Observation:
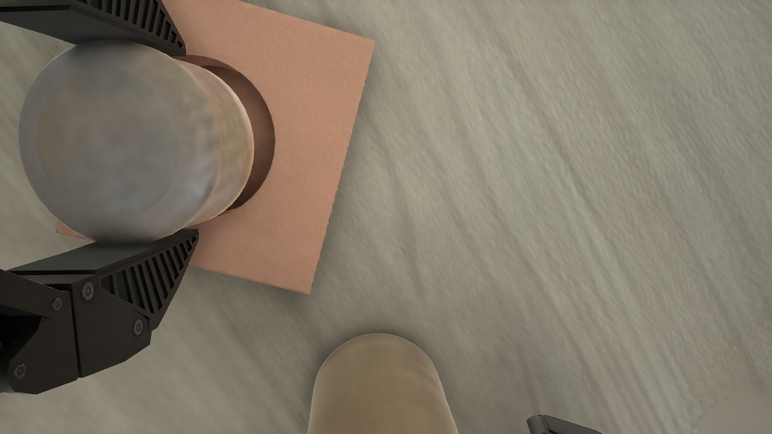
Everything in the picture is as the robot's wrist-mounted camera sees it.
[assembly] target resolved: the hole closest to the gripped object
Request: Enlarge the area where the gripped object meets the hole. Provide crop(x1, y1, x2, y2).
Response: crop(20, 0, 360, 340)
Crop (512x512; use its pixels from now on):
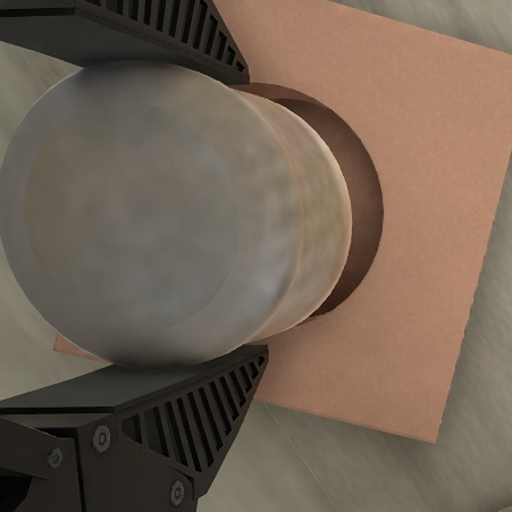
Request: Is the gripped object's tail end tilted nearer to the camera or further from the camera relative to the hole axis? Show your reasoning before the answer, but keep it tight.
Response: If it were straight, the gripped object would be seen about 18° from end-on
It's seen about 28° from end-on
Its tail end leans 28 - 18 = 10° further from the camera, so its leading end points nearer to the camera
Answer: further
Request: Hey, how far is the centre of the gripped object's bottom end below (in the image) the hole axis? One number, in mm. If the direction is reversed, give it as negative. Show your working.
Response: Leading end at (235, 218), hole at (259, 209)
Gap along the axis ≈ 7.6 mm
Pushed straight in, it lands at (244, 218)
Its miss has a component of 10.3 px toward the bottom of the picture
Scale that way ≈ 3.69 px/mm
Offset = 10.3 / 3.69 = 2.8 mm
Answer: 2.8
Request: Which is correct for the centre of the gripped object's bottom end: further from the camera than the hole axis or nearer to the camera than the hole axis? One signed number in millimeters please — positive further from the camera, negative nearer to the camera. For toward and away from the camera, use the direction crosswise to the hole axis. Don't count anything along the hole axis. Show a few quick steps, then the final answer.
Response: Leading end at (235, 218), hole at (259, 209)
Gap along the axis ≈ 7.6 mm
Pushed straight in, it lands at (244, 218)
Its miss has a component of 14.8 px further from the camera
Scale that way ≈ 3.75 px/mm
Offset = 14.8 / 3.75 = 3.9 mm
Answer: 3.9
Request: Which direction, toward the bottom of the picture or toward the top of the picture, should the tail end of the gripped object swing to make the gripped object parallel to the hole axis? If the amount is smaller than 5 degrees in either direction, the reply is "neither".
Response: neither
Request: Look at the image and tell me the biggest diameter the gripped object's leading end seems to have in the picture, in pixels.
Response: 249 px
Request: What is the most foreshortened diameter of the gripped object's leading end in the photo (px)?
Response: 229 px
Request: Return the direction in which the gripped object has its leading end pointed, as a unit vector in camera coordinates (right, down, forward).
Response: [0.10, -0.14, 0.99]
